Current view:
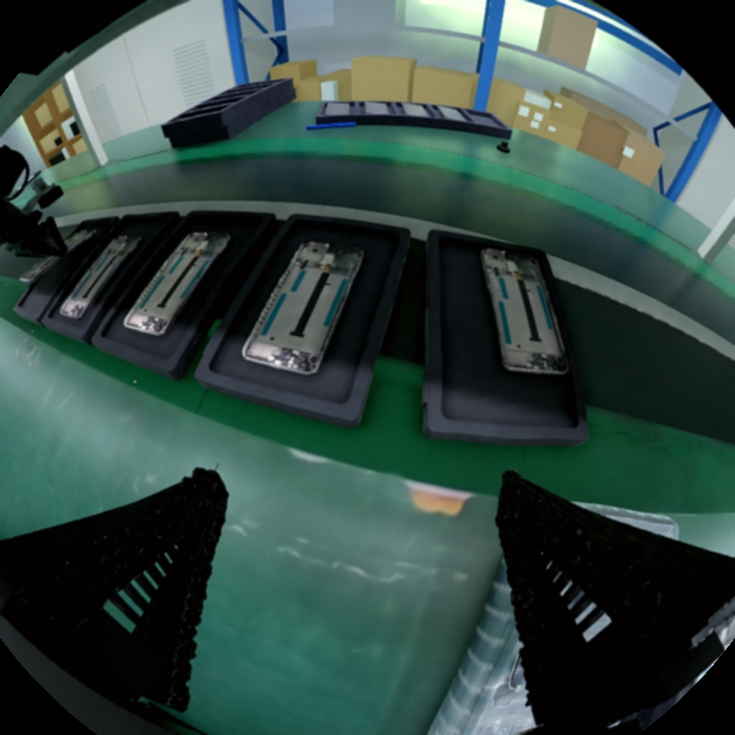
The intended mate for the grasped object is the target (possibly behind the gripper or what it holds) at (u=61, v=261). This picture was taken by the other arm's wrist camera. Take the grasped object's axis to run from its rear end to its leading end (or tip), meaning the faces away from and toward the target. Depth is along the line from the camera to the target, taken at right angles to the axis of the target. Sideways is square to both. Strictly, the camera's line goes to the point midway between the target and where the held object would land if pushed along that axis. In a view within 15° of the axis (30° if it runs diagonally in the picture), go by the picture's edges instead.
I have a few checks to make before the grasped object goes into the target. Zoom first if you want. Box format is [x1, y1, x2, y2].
[0, 170, 200, 370]
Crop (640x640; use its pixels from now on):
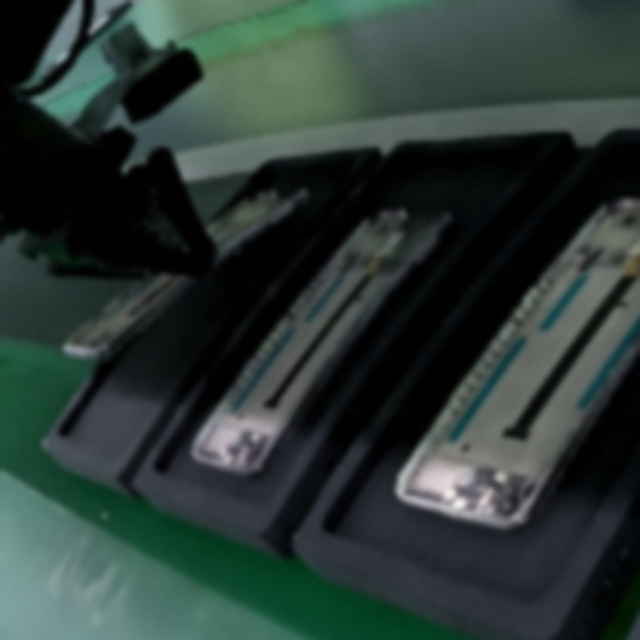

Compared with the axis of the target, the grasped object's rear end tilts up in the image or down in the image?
up

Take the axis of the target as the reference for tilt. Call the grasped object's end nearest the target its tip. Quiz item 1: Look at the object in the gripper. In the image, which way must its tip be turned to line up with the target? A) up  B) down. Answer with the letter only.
A

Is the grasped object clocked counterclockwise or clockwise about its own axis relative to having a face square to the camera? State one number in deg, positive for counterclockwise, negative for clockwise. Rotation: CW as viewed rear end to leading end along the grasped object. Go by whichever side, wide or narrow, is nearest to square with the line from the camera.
22

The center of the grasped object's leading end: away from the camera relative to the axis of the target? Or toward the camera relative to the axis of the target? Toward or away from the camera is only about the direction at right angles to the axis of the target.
toward

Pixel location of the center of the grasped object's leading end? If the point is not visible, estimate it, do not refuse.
(186, 273)

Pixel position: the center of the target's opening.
(195, 292)

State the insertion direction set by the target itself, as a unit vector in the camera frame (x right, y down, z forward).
[-0.01, 0.48, 0.88]

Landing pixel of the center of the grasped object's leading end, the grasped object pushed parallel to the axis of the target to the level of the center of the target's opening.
(205, 298)
